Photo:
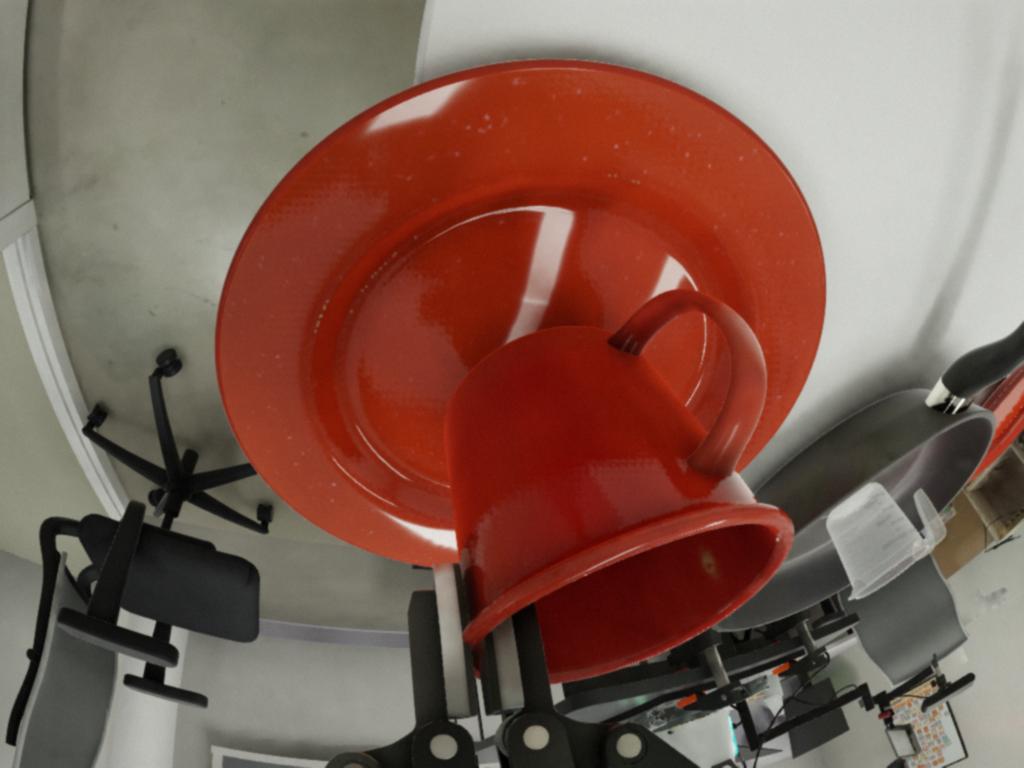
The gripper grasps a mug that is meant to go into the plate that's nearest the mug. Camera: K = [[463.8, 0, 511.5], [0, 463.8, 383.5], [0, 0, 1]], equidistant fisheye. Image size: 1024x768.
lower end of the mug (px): (552, 417)
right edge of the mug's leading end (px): (650, 381)
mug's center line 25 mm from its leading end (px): (574, 467)
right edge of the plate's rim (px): (815, 338)
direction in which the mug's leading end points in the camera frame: [-0.22, -0.61, 0.77]
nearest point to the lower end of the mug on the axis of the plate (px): (555, 439)
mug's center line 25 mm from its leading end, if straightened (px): (568, 470)
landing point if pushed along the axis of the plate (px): (547, 399)
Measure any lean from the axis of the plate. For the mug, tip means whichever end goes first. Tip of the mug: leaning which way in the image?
Left
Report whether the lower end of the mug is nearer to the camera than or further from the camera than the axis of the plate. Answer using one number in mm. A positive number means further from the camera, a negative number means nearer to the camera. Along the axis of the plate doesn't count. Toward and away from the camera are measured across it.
-12.6
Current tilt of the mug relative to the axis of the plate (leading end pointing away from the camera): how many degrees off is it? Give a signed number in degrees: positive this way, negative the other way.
2
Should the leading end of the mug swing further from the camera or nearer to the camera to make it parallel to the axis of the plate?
nearer
